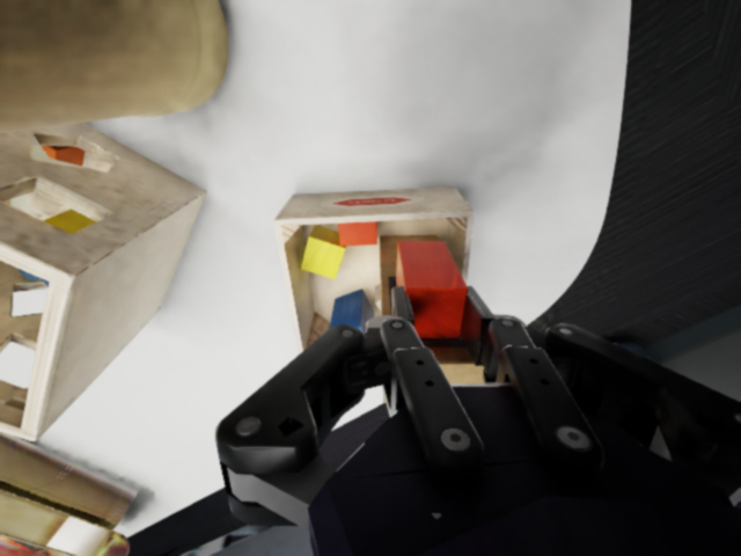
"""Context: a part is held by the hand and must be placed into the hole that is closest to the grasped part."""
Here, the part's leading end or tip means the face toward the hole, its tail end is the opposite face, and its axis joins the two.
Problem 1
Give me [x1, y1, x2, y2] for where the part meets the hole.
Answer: [360, 240, 510, 390]
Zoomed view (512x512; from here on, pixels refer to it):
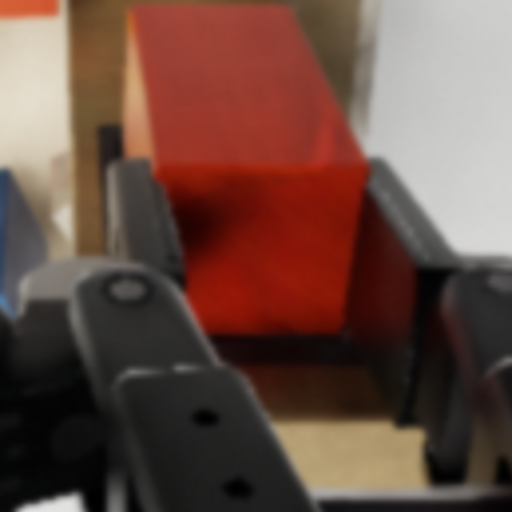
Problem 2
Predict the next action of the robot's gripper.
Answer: Move the part 1.8 mm farther from the camera. Then guide it straight in.
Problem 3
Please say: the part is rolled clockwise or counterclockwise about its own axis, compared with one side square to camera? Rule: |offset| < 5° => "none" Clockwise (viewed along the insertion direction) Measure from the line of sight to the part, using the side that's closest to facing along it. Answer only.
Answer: counterclockwise
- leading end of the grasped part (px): [219, 228]
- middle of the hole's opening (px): [215, 225]
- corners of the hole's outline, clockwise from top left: [112, 137], [280, 135], [350, 340], [130, 343]
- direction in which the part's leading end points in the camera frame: [0.00, 0.88, 0.48]
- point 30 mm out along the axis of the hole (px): [225, 65]
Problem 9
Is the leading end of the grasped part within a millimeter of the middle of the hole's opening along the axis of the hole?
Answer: yes
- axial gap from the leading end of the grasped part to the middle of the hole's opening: 0.7 mm
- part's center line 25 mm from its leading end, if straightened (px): [228, 95]
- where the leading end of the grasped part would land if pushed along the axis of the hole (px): [219, 232]
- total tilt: 2°
